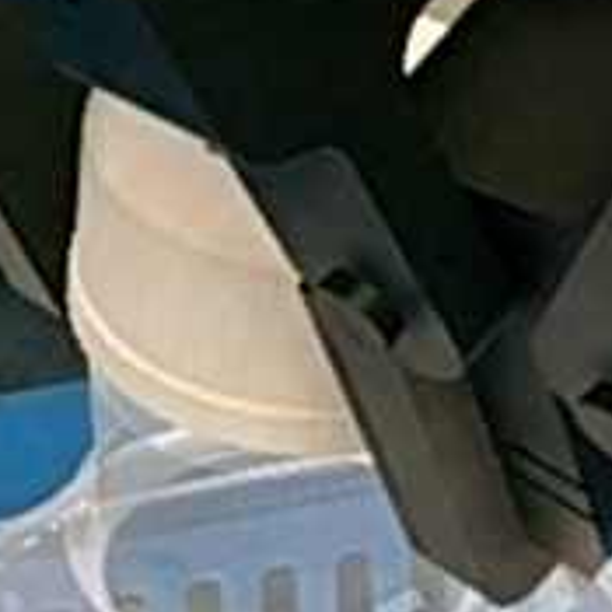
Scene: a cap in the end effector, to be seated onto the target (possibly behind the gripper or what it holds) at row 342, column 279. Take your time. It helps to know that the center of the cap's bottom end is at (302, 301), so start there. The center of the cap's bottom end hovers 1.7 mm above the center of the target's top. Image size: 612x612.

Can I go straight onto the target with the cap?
No. Tilt the cap's tail end 4° left and 2° closer to the camera, pivoting on its leading end. Shift the cap 2 mm left and 2 mm closer to the camera. Then slide it straight on.
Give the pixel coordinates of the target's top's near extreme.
(281, 479)
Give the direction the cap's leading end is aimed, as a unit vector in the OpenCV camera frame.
[-0.02, 0.80, 0.60]
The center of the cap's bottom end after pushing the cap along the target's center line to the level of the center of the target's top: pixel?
(302, 321)
